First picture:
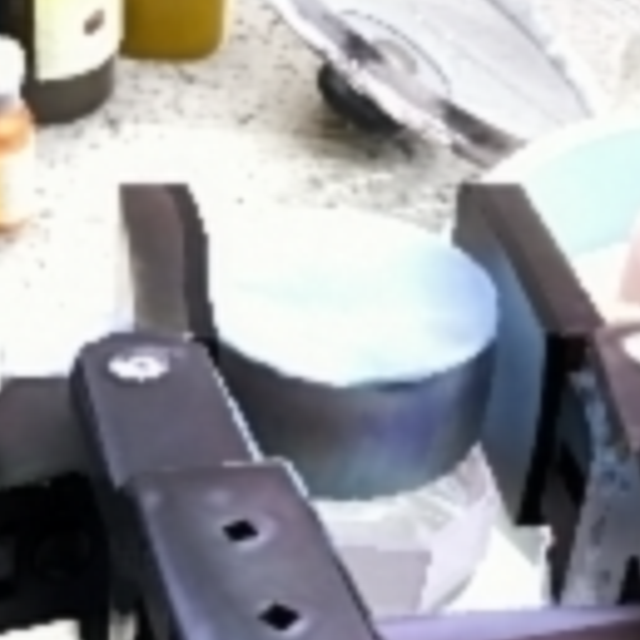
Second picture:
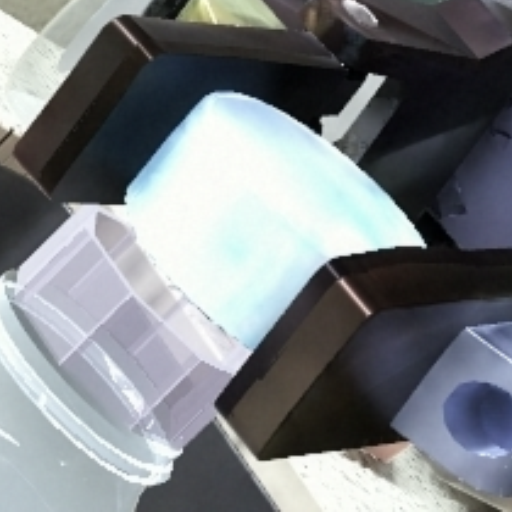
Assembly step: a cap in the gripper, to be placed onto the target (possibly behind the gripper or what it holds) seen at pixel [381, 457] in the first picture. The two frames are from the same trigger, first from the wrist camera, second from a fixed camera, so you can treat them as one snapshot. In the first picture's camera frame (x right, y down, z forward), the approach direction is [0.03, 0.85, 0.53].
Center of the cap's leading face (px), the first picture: (328, 402)
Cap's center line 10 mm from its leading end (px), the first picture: (339, 323)
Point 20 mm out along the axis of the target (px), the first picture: (403, 320)
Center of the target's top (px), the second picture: (167, 290)
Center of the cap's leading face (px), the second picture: (242, 283)
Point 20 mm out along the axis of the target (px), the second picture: (296, 165)
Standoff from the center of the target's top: 7 mm
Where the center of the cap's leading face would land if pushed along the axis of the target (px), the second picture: (194, 330)
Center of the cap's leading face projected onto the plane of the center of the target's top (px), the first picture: (321, 450)
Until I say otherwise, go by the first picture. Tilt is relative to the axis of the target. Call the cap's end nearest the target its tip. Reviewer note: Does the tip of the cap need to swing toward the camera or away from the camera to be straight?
The tip needs to swing 9° away from the camera.
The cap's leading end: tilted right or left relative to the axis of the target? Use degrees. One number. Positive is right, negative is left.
-1
